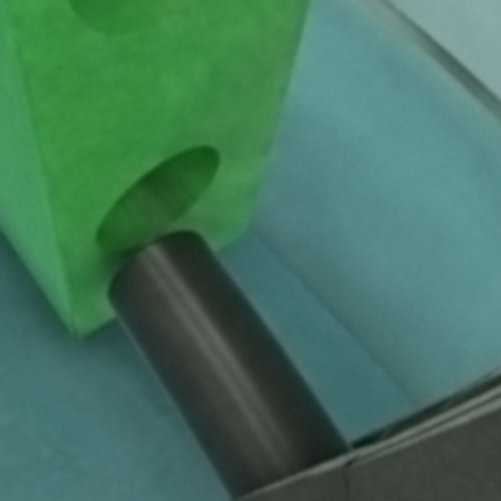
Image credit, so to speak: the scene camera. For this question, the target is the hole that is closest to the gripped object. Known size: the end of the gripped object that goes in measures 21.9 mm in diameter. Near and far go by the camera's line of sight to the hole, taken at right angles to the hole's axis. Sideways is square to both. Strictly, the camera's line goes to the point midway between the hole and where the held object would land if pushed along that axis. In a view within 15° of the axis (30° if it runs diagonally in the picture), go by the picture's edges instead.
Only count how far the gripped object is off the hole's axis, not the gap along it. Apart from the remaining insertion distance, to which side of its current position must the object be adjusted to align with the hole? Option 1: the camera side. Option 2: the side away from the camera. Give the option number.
1

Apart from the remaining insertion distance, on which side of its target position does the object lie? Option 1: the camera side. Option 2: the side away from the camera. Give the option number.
2

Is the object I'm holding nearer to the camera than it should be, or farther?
It's farther than it should be.

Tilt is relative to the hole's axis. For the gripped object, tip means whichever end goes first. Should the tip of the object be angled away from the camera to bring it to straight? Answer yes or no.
no

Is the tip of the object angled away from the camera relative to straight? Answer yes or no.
yes

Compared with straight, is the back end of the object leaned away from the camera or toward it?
Toward the camera

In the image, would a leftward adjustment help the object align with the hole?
No
